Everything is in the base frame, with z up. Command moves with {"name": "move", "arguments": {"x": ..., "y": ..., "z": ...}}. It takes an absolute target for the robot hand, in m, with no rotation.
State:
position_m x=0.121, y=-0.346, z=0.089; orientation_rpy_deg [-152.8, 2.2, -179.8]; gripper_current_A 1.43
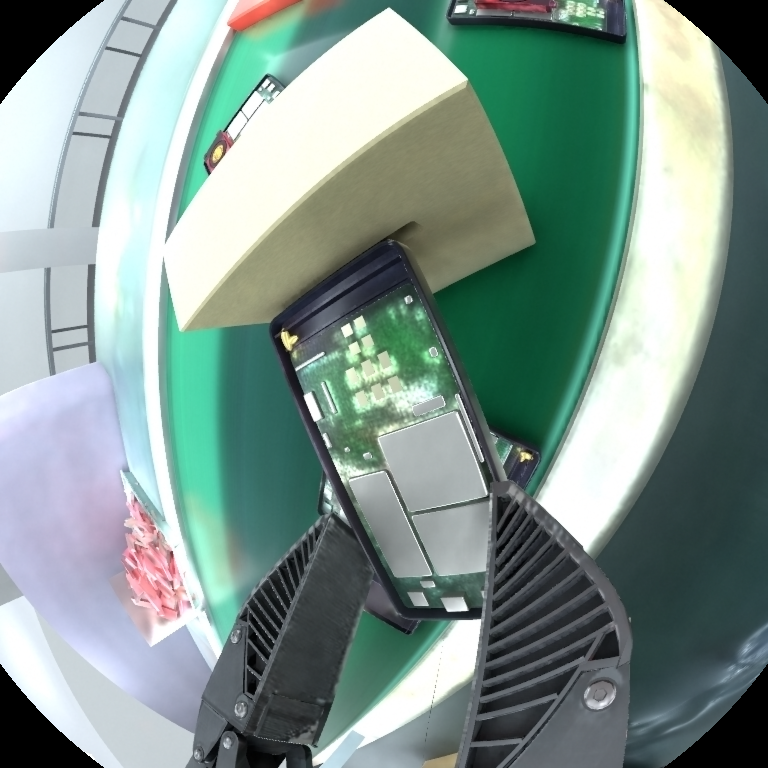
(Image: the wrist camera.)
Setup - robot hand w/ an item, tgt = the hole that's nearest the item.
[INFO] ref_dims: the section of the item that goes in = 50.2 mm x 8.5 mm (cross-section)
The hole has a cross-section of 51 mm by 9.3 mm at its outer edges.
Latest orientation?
[-152.8, 2.2, -179.8]
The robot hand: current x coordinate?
0.121
